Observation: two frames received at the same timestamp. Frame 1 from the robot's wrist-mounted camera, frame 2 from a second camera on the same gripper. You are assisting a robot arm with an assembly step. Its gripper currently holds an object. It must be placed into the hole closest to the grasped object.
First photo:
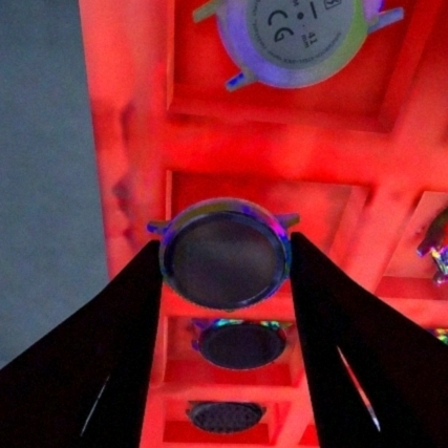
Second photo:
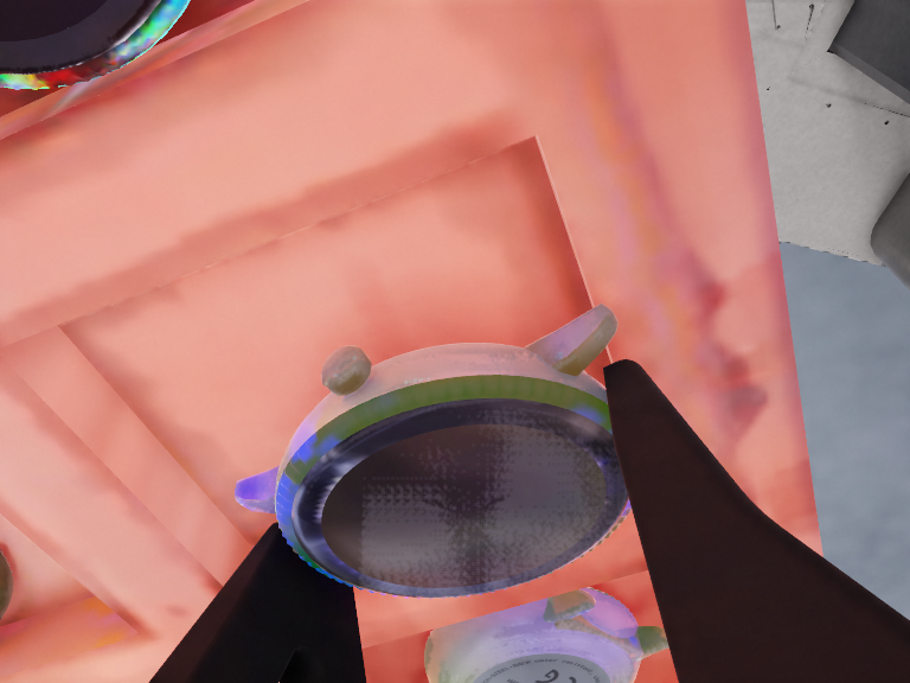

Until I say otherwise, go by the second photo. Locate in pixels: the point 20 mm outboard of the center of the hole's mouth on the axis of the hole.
(348, 545)

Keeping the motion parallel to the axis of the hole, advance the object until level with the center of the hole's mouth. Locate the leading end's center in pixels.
(451, 410)

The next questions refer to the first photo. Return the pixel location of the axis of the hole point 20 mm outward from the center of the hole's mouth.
(262, 286)

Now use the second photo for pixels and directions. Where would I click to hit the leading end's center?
(454, 440)

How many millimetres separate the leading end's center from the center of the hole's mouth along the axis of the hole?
6 mm

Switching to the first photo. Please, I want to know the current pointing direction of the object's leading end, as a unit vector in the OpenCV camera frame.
[-0.02, -0.38, 0.92]

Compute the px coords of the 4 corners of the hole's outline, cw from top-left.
(164, 169), (371, 186), (329, 295), (164, 285)

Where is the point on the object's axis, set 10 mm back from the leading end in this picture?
(225, 262)

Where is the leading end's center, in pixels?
(225, 242)

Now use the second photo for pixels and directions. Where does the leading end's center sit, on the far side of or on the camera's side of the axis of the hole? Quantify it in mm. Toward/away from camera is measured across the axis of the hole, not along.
2 mm to the camera's side

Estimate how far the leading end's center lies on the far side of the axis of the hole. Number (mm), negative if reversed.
-2

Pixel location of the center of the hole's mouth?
(356, 420)

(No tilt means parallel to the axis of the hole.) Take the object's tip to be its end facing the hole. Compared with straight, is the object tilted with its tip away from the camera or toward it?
It's tilted with its tip toward the camera.

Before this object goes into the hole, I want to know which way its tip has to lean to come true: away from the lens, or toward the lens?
Away from the lens

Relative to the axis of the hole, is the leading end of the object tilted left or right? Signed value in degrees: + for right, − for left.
-3.9

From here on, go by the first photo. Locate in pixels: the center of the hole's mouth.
(258, 240)

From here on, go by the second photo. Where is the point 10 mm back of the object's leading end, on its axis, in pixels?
(464, 508)

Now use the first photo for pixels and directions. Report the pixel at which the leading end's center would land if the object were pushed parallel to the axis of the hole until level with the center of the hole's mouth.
(226, 231)

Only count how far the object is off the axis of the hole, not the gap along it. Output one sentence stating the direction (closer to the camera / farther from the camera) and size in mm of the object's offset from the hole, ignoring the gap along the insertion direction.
The object is 5 mm closer to the camera.

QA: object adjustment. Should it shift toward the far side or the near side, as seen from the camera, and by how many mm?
Far side, 5 mm
